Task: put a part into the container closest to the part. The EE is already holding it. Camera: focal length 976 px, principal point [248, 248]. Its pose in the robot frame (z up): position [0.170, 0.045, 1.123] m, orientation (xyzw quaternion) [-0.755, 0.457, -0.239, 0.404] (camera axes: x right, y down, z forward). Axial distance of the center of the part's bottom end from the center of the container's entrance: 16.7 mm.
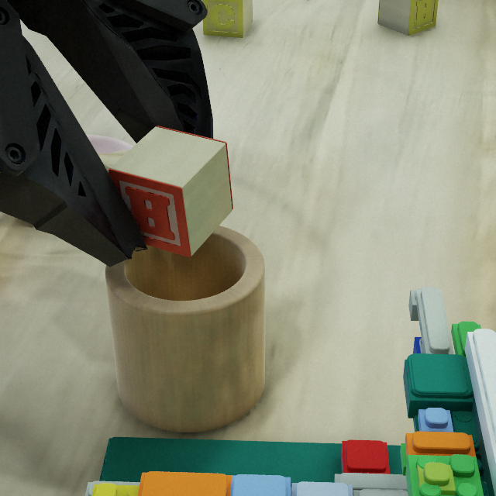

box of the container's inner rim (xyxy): [124, 230, 245, 300]
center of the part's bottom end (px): [177, 223]
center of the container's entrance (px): [185, 263]
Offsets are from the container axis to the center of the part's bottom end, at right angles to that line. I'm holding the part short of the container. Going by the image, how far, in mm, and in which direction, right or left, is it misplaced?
1.9 mm, left
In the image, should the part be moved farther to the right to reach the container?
Yes
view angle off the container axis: 55°
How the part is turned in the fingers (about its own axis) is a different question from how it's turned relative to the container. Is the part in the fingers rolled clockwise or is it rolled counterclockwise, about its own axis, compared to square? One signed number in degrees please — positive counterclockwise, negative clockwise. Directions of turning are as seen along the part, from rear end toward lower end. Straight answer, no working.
0
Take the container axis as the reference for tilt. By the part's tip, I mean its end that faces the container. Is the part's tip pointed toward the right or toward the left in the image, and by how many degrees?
Toward the right, 4°
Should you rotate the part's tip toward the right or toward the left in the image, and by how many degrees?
Toward the left, 4°
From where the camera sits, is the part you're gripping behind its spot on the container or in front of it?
Behind
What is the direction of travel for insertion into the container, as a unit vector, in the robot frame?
[0.00, 0.00, -1.00]
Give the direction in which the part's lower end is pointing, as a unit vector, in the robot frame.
[0.10, -0.02, -1.00]
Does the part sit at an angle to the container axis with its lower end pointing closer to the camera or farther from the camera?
farther
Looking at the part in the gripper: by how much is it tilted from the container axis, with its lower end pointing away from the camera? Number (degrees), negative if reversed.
+4
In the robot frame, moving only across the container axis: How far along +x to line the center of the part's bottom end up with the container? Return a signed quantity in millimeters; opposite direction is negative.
0.0
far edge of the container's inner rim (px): [183, 230]
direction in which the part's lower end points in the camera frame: [0.07, 0.78, 0.62]
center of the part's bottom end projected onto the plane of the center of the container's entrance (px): [180, 261]
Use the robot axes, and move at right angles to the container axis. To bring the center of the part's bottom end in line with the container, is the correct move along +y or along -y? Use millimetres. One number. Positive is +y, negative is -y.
-2.2
